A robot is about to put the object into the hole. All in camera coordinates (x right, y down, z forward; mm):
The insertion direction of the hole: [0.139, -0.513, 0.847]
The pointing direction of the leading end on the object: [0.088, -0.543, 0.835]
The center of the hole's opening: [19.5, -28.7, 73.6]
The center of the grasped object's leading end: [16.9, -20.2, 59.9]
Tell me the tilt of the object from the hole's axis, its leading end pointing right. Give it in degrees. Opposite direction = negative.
-3
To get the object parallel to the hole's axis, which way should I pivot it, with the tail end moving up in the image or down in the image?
up
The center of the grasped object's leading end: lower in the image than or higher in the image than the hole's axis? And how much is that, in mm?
0.2 mm lower
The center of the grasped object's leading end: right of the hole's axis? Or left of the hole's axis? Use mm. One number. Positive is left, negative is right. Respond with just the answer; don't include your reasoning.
0.3
